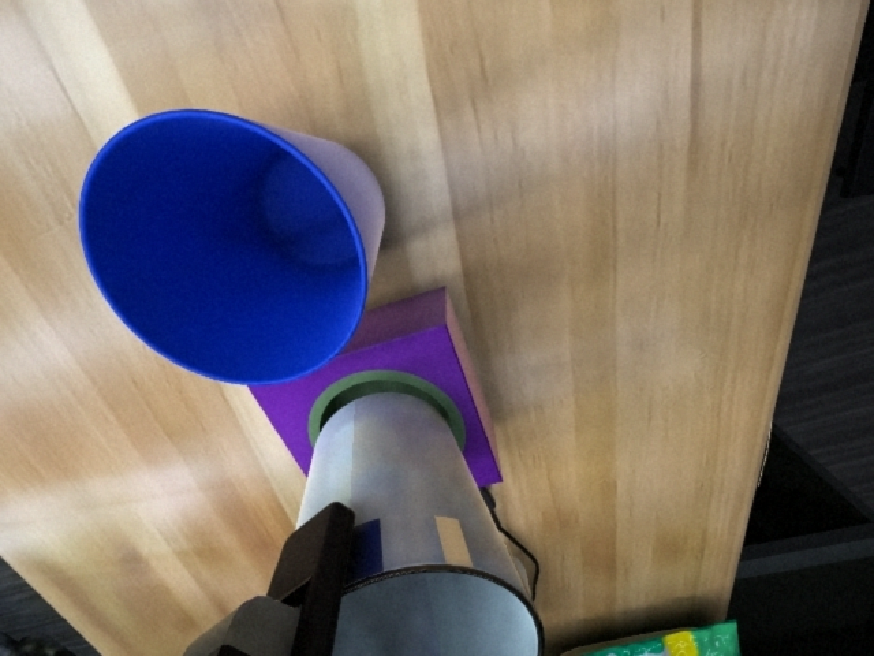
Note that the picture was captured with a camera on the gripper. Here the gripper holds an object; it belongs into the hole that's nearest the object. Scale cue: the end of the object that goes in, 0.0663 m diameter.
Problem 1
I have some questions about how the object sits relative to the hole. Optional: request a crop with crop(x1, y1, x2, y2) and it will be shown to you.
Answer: crop(120, 146, 630, 656)
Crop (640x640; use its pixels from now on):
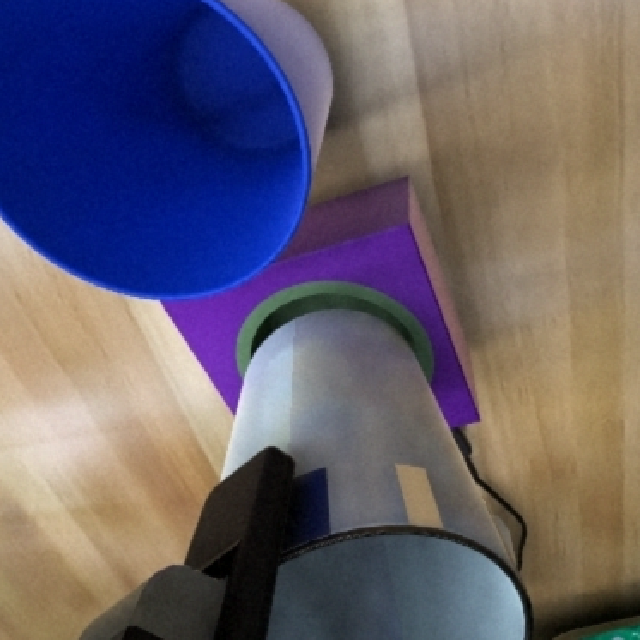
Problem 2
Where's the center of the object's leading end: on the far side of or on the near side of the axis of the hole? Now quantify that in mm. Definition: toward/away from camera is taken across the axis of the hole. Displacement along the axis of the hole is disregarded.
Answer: Far side, 0.7 mm
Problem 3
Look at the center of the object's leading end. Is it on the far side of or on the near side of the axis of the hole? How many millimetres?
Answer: Far side, 0.7 mm
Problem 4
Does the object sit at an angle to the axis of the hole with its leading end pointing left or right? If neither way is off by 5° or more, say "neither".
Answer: Left
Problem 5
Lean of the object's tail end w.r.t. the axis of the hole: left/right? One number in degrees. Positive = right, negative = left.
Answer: 10
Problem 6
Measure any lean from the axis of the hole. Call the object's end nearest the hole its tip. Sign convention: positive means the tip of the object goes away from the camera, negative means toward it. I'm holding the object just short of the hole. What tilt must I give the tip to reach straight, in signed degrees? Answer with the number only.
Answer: -12
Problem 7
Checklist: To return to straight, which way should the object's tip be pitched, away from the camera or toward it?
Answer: The tip should be pitched 12° toward the camera.
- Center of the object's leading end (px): [333, 382]
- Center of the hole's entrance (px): [335, 364]
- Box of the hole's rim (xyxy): [250, 293, 419, 425]
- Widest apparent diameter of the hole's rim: 170 px
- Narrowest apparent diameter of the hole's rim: 130 px
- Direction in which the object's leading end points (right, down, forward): [-0.18, -0.28, 0.94]
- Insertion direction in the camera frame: [0.02, -0.44, 0.90]
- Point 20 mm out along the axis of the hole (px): [328, 402]
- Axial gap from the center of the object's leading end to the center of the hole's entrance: 9.0 mm
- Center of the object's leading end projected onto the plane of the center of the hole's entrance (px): [336, 366]
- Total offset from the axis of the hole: 0.9 mm
